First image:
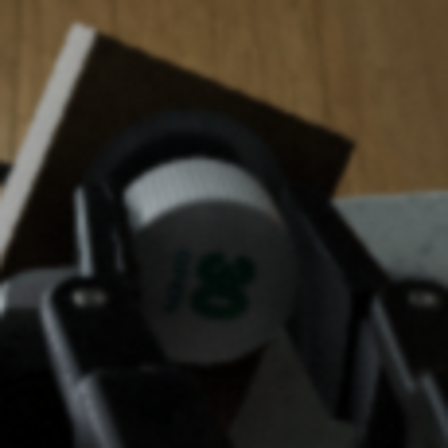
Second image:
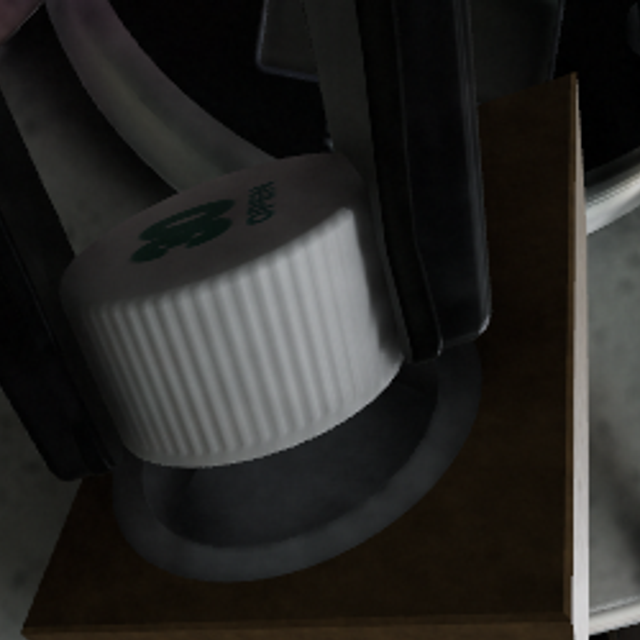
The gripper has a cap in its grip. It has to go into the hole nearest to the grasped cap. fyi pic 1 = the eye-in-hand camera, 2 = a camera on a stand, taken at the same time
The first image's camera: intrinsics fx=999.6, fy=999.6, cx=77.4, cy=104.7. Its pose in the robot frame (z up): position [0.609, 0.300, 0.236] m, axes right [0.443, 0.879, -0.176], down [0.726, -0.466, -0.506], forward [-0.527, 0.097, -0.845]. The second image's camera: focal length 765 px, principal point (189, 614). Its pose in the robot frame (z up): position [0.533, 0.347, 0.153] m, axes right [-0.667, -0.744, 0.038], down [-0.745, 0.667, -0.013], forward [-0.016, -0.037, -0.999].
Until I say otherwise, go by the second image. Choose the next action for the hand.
Swing the cap's rear end 9° left and 10° closer to the camera, pivoting on its leading end. Move the cap 2.0 mm closer to the camera. Then guide it straight in.
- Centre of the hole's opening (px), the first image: (183, 222)
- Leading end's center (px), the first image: (192, 239)
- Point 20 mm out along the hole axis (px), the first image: (219, 254)
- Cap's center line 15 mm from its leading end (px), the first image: (207, 282)
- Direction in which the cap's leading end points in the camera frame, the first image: [-0.04, -0.32, 0.95]
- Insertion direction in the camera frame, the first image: [-0.18, -0.14, 0.97]
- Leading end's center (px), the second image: (255, 380)
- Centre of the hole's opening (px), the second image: (278, 422)
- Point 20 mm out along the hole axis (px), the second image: (195, 256)
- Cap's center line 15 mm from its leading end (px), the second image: (210, 230)
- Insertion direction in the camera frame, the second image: [0.44, 0.53, 0.73]
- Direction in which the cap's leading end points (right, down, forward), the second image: [0.33, 0.70, 0.63]
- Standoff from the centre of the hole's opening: 4.6 mm
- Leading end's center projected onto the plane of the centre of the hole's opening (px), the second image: (271, 412)
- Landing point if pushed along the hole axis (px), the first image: (185, 232)
